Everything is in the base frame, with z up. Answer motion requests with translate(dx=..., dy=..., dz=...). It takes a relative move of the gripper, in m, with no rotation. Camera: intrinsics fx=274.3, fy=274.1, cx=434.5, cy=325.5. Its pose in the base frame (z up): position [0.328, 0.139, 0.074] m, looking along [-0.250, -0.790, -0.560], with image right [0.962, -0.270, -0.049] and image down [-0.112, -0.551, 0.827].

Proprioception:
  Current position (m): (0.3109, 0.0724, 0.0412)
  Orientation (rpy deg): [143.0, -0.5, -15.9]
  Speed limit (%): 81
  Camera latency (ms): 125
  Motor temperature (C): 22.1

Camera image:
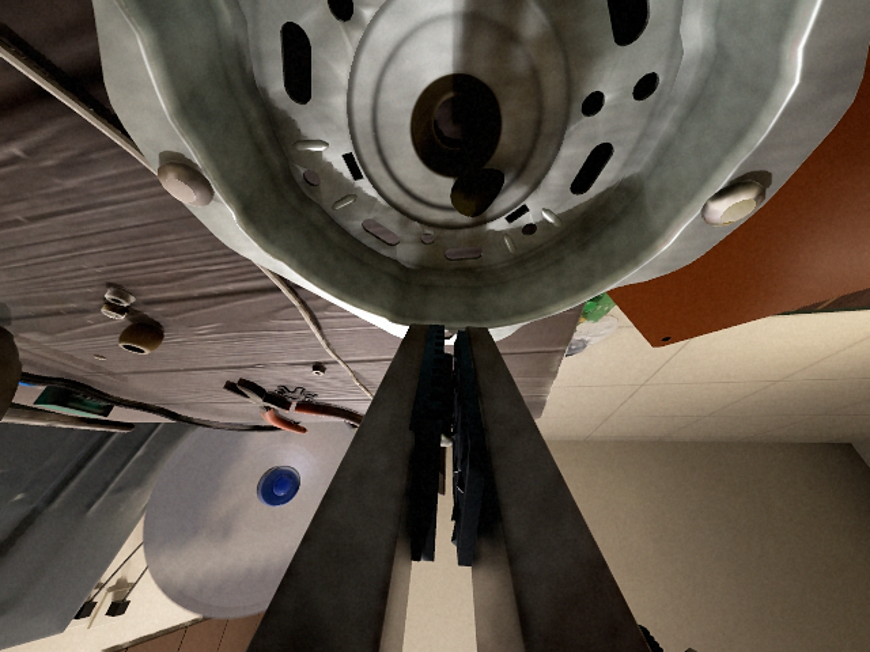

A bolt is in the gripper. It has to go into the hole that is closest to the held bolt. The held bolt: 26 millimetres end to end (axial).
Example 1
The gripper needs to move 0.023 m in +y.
translate(dx=0.0000, dy=0.0230, dz=0.0000)

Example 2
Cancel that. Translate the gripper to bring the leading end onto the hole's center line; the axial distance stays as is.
translate(dx=0.0003, dy=0.0030, dz=0.0000)
